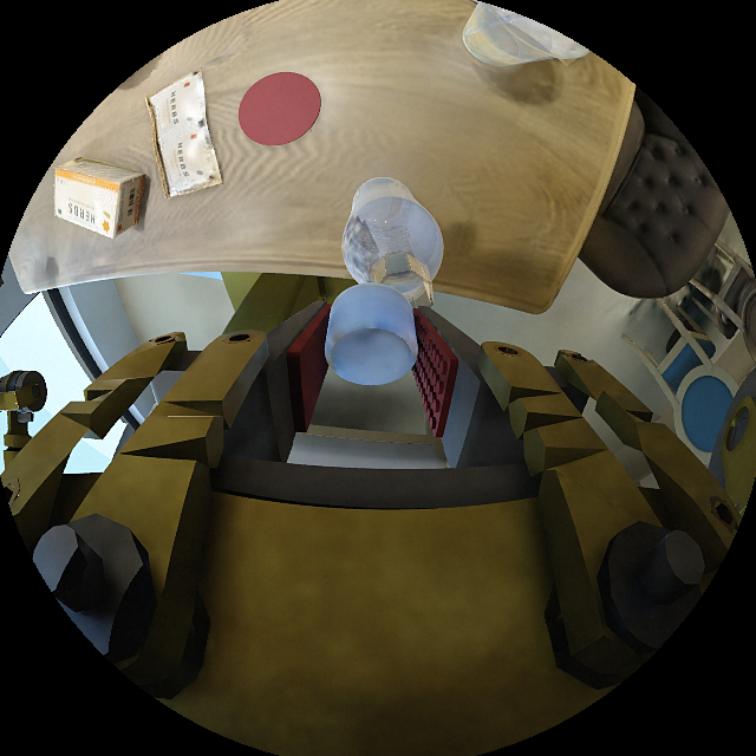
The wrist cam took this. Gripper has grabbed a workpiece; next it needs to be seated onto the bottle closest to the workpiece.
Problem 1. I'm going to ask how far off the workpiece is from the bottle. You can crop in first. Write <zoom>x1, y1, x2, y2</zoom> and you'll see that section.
<zoom>260, 200, 470, 410</zoom>
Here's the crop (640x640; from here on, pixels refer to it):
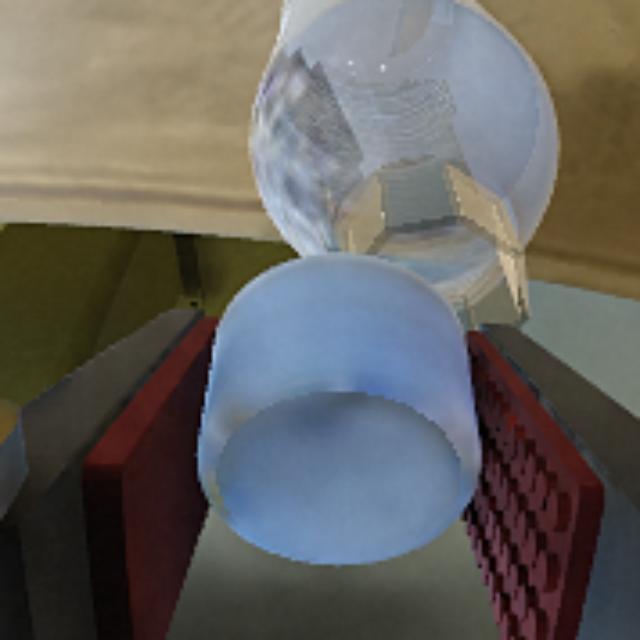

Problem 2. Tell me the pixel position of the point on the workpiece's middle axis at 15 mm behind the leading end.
[339, 437]

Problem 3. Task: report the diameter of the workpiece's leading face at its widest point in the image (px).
250

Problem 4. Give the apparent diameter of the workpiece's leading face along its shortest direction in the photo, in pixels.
198

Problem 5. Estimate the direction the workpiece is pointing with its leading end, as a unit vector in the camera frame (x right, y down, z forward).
[-0.01, -0.77, 0.64]

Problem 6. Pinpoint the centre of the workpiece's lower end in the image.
[340, 356]

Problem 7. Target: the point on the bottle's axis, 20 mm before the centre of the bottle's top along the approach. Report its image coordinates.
[454, 388]

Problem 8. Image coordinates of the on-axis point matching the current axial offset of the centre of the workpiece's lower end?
[446, 342]

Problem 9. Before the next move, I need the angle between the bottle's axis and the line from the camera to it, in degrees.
31

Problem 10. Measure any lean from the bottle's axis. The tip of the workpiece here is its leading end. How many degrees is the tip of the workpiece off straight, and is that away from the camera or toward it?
3°, toward the camera

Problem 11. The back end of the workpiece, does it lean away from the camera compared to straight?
Yes

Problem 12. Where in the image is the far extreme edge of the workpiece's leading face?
[353, 446]

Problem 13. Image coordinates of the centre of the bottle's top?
[438, 301]

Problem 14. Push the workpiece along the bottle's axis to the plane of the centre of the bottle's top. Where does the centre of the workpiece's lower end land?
[340, 314]

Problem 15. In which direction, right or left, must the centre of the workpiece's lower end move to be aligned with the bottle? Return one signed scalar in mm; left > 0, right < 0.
-13.5

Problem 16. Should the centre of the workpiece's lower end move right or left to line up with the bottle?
Right

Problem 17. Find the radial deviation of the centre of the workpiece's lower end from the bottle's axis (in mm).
13.5
